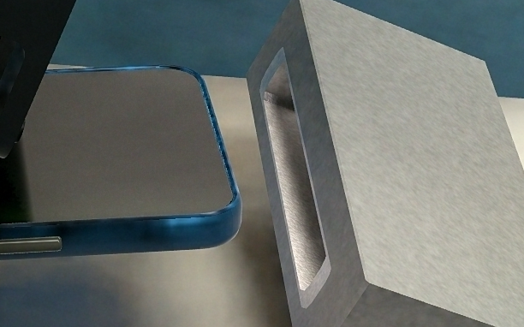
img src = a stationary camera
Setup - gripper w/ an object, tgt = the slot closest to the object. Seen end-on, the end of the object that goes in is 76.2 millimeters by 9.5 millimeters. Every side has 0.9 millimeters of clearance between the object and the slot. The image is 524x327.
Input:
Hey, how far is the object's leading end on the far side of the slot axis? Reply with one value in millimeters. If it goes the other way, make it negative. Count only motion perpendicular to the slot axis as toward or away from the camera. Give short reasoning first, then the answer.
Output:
Leading end at (223, 148), slot at (292, 170)
Gap along the axis ≈ 15.9 mm
Pushed straight in, it lands at (284, 171)
Its miss has a component of 6.9 px away from the camera
Scale that way ≈ 1.59 px/mm
Offset = 6.9 / 1.59 = 4.3 mm
=> 4.3

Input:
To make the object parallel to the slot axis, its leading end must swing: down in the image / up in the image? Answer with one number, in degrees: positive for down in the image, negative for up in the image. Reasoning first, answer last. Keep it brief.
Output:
Leading end at (223, 148)
30 mm back along its center line: (91, 155)
If it were straight, that would be at (103, 105)
The difference has a component of 51.3 px down in the image
At about 4.47 px/mm, that's 51.3 / 4.47 = 11.5 mm
Its back end leans asin(11.5 / 30) = 23° that way, so its leading end points up in the image
=> 23

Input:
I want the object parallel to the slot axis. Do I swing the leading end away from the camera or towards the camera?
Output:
Away

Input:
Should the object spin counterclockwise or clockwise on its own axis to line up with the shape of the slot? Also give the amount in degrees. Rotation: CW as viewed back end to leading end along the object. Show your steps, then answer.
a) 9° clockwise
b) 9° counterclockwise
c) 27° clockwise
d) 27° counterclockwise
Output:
Across its leading end, its midline runs from (222, 166) to (223, 131)
Matched to the slot, that would run from (222, 164) to (224, 133)
So it's rolled about 9° counterclockwise
=> a
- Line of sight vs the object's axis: 82°
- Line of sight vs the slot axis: 69°
